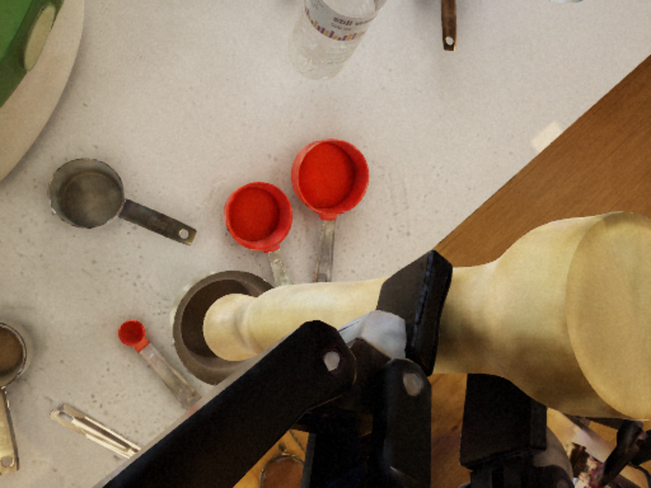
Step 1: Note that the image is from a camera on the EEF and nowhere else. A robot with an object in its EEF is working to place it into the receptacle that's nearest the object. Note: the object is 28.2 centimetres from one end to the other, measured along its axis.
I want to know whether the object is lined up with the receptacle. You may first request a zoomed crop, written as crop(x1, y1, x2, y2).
crop(120, 220, 340, 440)
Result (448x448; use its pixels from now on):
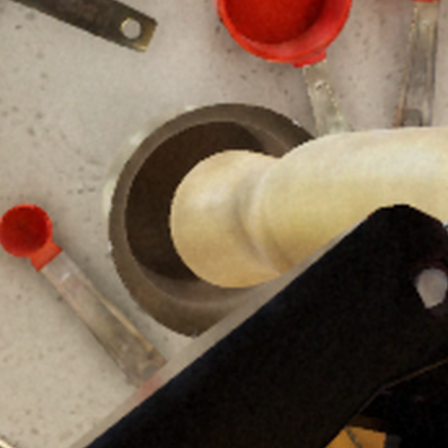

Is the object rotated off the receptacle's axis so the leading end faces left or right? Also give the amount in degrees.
Left, 8.7°

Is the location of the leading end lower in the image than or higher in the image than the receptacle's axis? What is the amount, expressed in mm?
Higher, 3.1 mm

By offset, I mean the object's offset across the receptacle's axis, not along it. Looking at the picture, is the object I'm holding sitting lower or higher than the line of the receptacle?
higher

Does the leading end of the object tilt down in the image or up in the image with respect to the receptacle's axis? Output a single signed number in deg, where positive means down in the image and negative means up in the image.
4.5

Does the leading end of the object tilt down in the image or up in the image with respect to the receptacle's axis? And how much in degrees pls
Down, 4.5°

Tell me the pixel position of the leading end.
[236, 218]

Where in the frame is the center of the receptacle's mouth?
[231, 222]

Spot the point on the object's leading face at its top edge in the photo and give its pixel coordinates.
[235, 151]

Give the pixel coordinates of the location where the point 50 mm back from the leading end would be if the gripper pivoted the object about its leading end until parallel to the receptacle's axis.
[256, 231]

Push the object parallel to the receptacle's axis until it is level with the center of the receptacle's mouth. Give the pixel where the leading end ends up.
[227, 212]

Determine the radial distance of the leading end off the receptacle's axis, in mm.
3.3 mm
